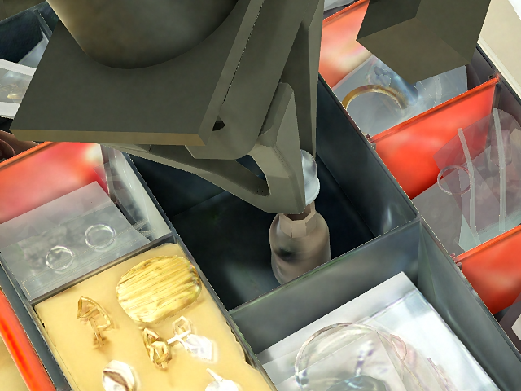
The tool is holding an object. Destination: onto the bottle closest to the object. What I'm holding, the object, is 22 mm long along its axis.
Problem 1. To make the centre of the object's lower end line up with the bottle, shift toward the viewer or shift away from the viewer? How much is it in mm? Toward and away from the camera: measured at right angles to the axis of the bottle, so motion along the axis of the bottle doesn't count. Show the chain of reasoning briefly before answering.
Leading end at (294, 188), bottle at (297, 208)
Gap along the axis ≈ 2.2 mm
Pushed straight on, it lands at (294, 191)
Its miss has a component of 16.8 px away from the viewer
Scale that way ≈ 2.5 px/mm
Offset = 16.8 / 2.5 = 6.7 mm
Final answer: toward, 6.7 mm
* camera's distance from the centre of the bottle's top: 69.6 cm
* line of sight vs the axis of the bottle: 33°
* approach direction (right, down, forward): [0.05, 0.55, 0.83]
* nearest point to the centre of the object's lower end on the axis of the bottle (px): (296, 204)
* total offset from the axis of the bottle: 6.7 mm
